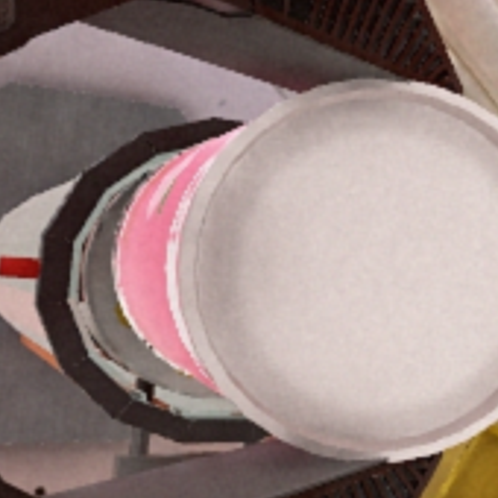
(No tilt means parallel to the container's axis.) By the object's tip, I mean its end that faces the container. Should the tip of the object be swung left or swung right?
It should be swung left.
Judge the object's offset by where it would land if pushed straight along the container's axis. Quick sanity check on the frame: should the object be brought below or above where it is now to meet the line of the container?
Below
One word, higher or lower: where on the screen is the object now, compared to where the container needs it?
higher
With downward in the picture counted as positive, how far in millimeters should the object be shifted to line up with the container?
+5.0 mm
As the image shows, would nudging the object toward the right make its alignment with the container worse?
Yes
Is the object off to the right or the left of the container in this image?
The right
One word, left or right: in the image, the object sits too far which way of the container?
right
